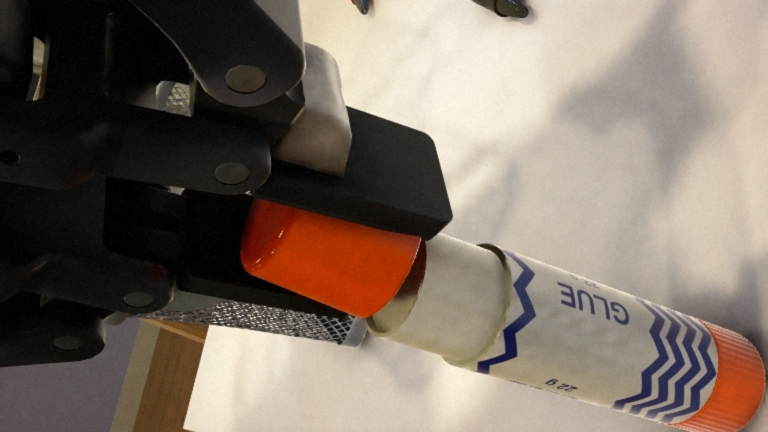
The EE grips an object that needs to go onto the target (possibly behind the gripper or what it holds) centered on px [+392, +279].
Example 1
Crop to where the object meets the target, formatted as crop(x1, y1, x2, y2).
crop(240, 102, 570, 432)
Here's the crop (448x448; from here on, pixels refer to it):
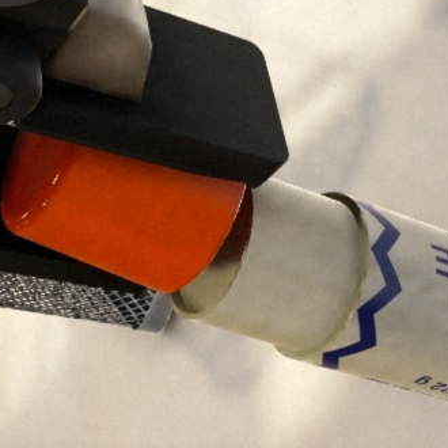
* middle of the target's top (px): (206, 240)
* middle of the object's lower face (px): (195, 203)
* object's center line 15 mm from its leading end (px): (104, 163)
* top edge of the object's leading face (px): (231, 115)
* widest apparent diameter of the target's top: 162 px
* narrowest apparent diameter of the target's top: 77 px
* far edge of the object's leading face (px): (159, 193)
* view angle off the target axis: 61 deg
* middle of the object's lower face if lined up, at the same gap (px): (179, 231)
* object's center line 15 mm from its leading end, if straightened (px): (103, 172)
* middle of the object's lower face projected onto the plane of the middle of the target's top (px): (223, 212)
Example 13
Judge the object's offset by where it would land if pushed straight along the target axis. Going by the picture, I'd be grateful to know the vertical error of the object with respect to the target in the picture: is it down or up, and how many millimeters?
Up, 4.6 mm
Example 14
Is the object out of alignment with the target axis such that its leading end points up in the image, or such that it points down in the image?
down
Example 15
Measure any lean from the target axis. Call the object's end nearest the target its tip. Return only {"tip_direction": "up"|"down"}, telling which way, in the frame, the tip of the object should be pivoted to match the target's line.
{"tip_direction": "up"}
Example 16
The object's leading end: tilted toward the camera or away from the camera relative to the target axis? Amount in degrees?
3 deg toward
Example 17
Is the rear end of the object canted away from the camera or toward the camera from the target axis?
away
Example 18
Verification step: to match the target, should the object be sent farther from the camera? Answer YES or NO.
YES
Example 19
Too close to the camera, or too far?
Too close.
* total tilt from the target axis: 5 deg
